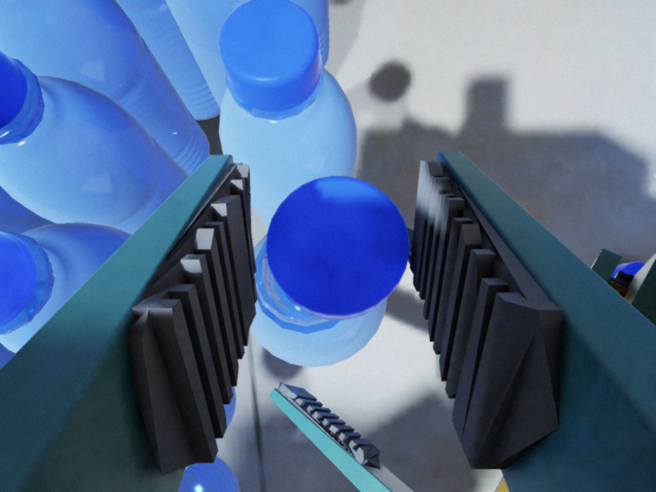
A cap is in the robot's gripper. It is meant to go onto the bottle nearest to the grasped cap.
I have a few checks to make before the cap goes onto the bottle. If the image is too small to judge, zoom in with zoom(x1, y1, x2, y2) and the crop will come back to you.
zoom(210, 140, 450, 380)
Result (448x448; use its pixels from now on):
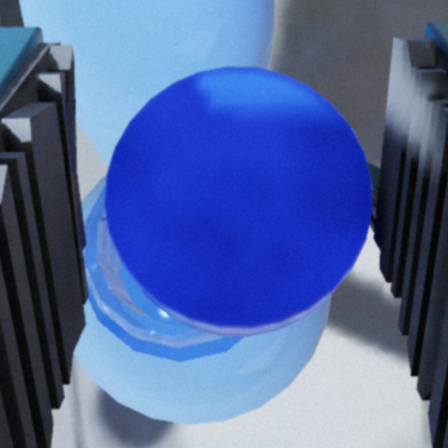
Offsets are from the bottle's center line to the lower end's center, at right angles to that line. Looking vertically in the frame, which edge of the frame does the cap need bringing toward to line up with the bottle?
The bottom edge
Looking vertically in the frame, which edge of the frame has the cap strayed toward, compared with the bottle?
The top edge
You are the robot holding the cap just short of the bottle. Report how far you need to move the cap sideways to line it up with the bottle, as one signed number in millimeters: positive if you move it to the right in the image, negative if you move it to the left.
-8.2 mm
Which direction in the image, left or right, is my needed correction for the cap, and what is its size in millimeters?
Left, 8.2 mm
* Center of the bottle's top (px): (174, 241)
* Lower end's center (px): (237, 213)
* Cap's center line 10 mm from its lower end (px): (238, 196)
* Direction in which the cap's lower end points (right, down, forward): [0.01, 0.21, 0.98]
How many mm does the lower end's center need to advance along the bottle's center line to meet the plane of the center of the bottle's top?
Unclear from nearly end-on: roughly 4 to 15 mm. A side view would help.
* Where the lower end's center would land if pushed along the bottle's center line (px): (236, 226)
